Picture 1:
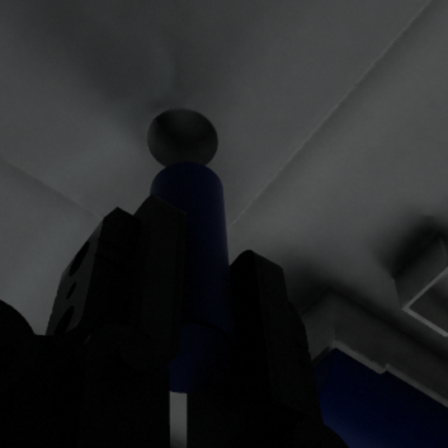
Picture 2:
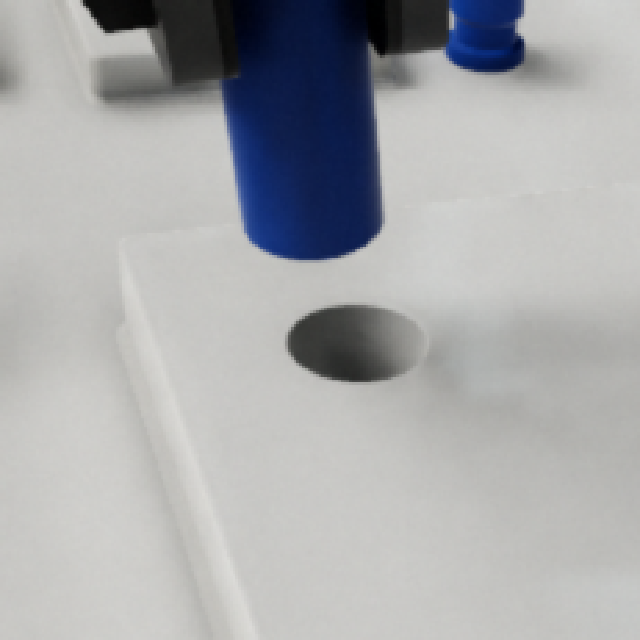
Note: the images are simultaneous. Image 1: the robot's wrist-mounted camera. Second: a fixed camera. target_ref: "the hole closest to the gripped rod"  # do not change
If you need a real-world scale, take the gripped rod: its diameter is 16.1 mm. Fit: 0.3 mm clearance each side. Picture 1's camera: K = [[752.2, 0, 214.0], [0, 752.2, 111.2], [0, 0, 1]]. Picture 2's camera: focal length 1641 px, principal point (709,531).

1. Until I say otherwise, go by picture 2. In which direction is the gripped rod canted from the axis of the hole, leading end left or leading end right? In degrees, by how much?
right, 4°
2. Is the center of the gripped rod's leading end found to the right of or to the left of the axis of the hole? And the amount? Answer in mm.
left, 4.8 mm
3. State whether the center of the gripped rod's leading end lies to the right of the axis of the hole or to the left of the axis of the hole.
left
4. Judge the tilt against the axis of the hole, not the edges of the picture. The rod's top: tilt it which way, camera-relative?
Away from the camera.
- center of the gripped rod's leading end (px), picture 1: (186,192)
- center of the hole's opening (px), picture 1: (182,140)
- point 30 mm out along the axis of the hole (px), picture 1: (164,212)
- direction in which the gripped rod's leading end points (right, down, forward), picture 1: [-0.03, -0.45, 0.89]
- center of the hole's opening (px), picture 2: (358,341)
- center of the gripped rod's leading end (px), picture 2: (314,222)
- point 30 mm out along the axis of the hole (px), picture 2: (355,117)
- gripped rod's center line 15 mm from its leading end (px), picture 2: (300,108)
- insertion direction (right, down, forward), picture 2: [-0.13, 0.76, 0.64]
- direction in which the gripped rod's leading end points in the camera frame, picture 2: [-0.07, 0.70, 0.71]
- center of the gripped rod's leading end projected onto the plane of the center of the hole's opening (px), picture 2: (318,340)
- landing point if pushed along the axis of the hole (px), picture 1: (194,155)
